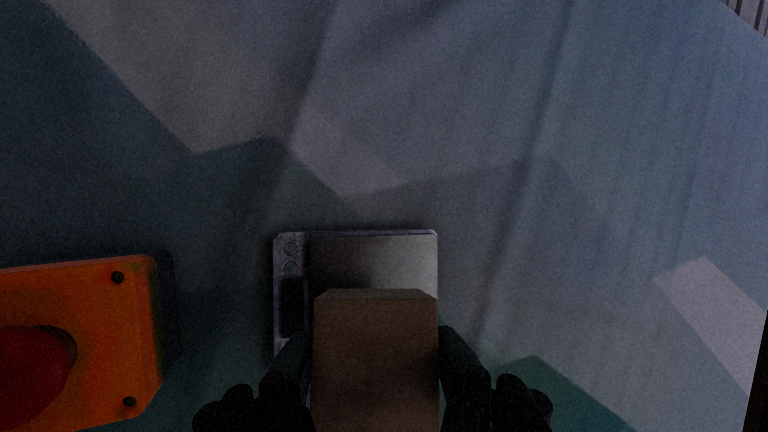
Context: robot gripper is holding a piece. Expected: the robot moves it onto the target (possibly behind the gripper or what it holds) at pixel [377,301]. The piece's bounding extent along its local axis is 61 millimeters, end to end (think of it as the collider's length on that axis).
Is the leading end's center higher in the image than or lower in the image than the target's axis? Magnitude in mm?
Lower, 13 mm
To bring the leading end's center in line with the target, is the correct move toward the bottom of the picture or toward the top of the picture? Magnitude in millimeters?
Up, 13 mm
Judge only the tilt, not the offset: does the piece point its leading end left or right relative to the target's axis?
Right
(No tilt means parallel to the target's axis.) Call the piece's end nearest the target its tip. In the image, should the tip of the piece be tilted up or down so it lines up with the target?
up
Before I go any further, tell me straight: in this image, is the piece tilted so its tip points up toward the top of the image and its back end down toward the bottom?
No
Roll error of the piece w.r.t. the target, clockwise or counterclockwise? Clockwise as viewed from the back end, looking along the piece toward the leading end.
Clockwise
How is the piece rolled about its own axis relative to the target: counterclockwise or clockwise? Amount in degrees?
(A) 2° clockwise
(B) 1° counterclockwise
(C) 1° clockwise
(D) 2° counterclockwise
A
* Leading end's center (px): (374, 335)
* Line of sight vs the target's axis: 23°
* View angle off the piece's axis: 12°
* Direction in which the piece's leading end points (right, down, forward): [-0.04, 0.14, 0.99]
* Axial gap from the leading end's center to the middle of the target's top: 31 mm
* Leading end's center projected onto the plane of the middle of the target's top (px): (363, 320)
